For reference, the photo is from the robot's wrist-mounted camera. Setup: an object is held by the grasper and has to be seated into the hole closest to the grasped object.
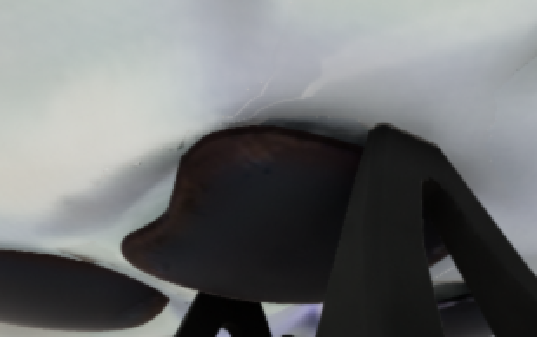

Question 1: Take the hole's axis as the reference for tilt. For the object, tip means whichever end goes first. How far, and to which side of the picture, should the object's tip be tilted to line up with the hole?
1.5° to the right

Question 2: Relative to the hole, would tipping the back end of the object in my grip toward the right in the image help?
No

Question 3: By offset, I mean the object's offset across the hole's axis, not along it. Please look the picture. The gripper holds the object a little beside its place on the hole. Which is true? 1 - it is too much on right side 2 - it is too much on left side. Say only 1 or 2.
2

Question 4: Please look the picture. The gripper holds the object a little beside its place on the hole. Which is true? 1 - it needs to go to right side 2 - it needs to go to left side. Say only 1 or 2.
1

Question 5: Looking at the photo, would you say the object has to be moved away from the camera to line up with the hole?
Yes

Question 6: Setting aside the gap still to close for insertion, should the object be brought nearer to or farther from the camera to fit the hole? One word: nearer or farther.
farther

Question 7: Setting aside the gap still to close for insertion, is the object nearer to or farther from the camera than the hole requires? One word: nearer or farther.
nearer
